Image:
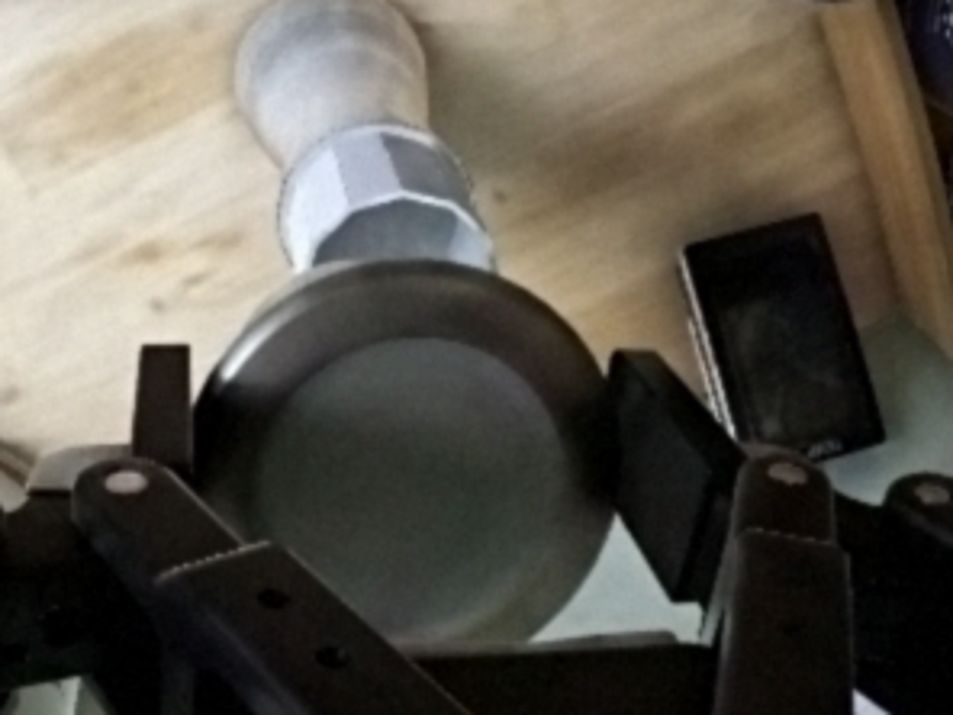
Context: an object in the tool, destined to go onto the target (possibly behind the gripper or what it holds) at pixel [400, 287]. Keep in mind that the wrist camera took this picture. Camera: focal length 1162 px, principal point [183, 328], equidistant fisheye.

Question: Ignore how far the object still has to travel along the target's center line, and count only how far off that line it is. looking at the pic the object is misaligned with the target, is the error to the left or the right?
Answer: to the left
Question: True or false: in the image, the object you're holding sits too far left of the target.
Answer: True
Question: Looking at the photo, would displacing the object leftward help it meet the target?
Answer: No
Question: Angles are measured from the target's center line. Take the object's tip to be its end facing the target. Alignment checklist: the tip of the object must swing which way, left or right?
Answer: right
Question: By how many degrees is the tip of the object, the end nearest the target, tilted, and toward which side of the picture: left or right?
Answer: 5.4° to the left
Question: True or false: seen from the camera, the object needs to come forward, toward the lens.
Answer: True
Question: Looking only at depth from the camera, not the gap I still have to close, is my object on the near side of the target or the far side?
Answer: It's on the far side.
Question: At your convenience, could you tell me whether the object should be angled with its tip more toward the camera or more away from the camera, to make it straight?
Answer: Toward
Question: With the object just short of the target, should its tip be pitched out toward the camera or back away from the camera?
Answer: Out toward the camera
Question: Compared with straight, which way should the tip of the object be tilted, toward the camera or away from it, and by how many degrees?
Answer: Toward the camera, 14.5°
